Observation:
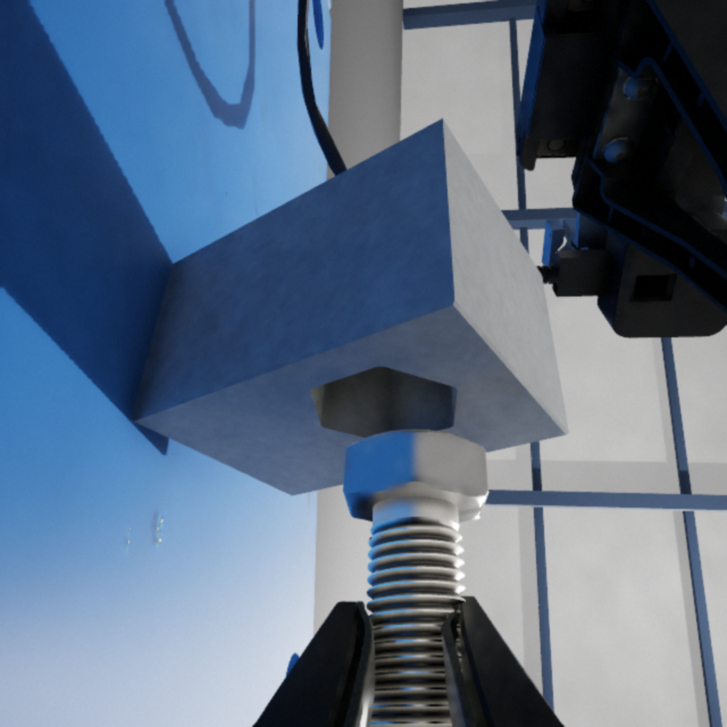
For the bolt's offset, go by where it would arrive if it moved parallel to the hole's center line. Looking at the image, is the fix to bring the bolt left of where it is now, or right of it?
The fix is to bring it left.
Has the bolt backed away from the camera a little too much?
No
